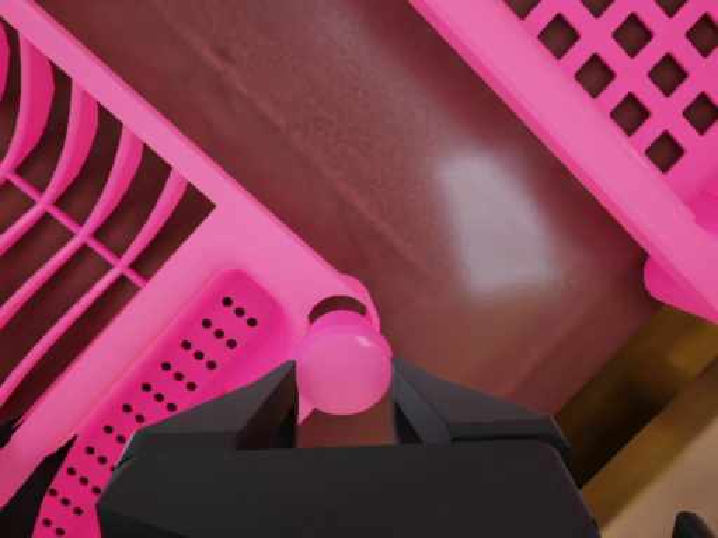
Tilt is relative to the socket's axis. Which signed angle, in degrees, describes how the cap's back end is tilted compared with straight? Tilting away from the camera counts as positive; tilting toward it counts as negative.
+12°

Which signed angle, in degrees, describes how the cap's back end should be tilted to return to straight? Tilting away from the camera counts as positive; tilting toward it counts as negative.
-12°

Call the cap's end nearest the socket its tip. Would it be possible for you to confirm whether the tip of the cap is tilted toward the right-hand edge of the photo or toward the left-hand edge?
It is tilted toward the right-hand edge.

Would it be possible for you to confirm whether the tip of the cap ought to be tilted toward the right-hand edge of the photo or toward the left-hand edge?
It ought to be tilted toward the left-hand edge.
